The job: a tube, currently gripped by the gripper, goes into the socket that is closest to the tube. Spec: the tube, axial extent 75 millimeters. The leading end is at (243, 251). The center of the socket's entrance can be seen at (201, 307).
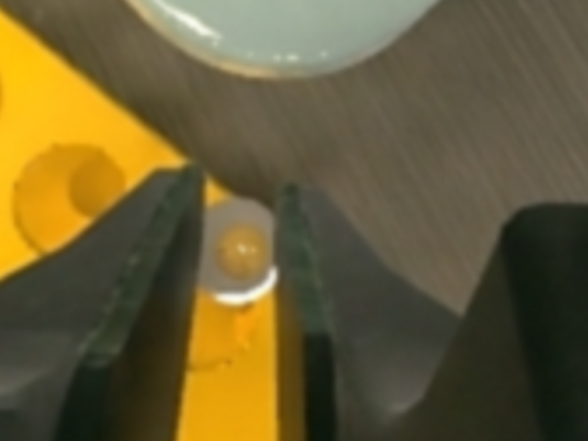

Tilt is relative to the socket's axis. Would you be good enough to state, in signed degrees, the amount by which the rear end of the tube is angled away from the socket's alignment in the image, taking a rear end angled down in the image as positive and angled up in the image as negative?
-5°

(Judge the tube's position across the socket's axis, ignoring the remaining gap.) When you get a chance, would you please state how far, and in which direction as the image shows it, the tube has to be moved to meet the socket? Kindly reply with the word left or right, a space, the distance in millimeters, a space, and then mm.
left 7.3 mm

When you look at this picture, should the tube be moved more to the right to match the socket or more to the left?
left

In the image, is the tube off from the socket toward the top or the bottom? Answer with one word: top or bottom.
top

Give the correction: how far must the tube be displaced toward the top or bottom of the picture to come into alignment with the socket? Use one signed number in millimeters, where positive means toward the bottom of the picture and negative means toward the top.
+10.8 mm

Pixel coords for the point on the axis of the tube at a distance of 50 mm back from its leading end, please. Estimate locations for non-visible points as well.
(238, 250)

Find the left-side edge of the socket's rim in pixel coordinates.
(143, 308)

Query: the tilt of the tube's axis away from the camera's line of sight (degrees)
1 degree

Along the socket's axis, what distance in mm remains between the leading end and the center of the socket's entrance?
Hard to tell when looking along the axis: probably 0 to 15 mm. A look from the side would settle it.

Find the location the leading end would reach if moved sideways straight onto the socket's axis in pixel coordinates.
(202, 314)

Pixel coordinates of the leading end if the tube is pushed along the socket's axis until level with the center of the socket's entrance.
(240, 247)
